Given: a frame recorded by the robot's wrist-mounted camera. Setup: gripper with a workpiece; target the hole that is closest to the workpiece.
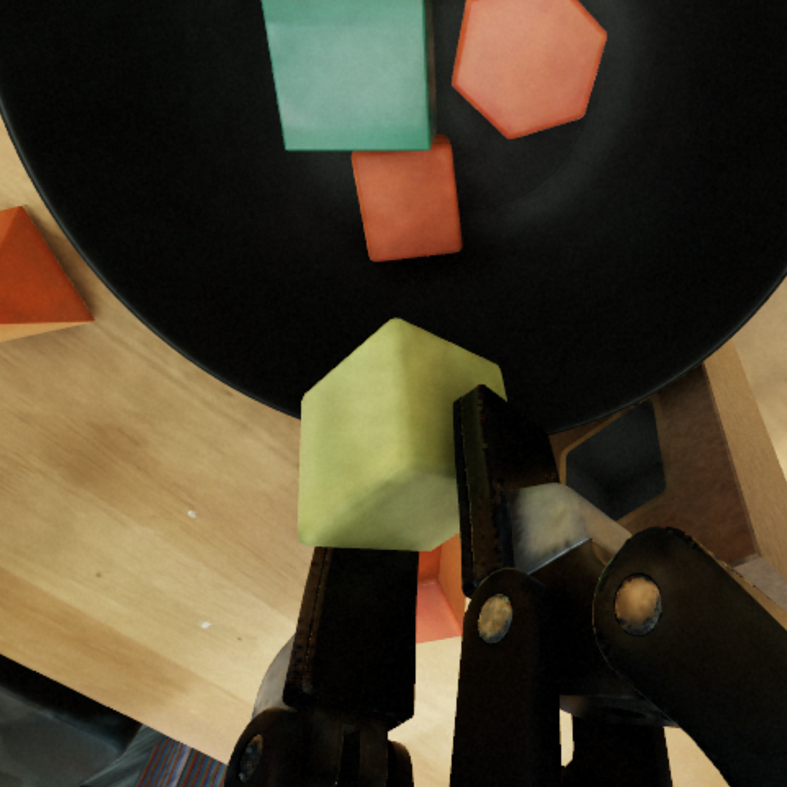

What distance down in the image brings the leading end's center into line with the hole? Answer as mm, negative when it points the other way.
-19.2
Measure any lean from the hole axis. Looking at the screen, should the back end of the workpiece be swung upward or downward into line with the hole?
upward
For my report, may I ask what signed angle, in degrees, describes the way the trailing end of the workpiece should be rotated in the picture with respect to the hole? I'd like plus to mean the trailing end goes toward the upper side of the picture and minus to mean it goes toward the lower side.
+13.7°
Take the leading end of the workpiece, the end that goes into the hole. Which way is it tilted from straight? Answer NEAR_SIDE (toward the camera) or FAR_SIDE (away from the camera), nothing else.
FAR_SIDE
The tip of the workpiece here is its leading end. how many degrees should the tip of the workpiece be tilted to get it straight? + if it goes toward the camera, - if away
+24.0°
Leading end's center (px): (467, 455)
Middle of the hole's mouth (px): (610, 469)
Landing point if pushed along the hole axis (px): (567, 536)
